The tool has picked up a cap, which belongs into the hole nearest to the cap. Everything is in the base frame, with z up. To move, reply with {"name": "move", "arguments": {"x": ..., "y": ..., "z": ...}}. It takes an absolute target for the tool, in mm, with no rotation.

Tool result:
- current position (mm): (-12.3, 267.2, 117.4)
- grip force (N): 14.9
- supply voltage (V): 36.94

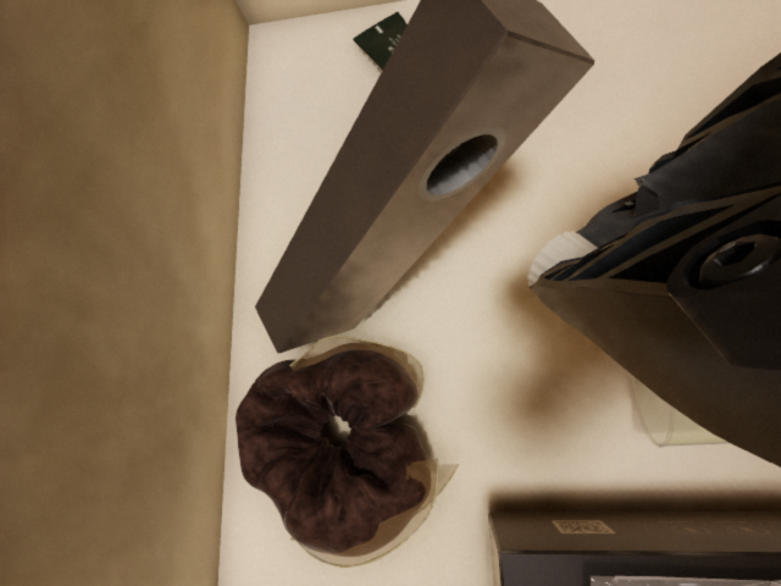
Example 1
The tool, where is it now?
(-12.3, 267.2, 117.4)
